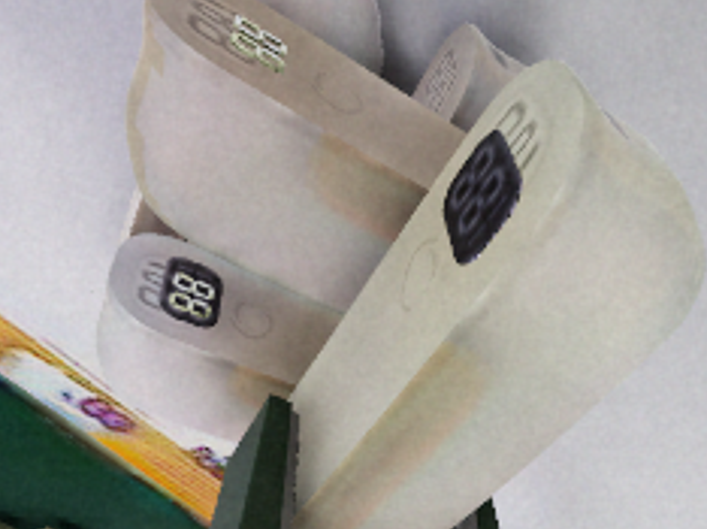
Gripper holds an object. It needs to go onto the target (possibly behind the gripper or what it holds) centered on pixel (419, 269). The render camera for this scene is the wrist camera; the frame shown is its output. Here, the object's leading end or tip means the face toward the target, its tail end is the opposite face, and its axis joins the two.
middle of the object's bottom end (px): (401, 346)
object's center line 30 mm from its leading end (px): (419, 464)
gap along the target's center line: 7.3 mm
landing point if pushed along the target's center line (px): (399, 321)
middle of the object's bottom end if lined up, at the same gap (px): (422, 295)

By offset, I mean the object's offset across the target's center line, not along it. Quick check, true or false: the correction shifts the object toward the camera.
True

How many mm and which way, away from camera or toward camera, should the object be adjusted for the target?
12.4 mm toward the camera.

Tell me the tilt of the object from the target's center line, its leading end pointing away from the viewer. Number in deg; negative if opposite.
+3

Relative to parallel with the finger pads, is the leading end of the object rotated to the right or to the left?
left

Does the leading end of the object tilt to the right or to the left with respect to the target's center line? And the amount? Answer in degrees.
left, 2 degrees

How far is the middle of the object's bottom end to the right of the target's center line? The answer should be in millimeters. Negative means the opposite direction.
-5.1
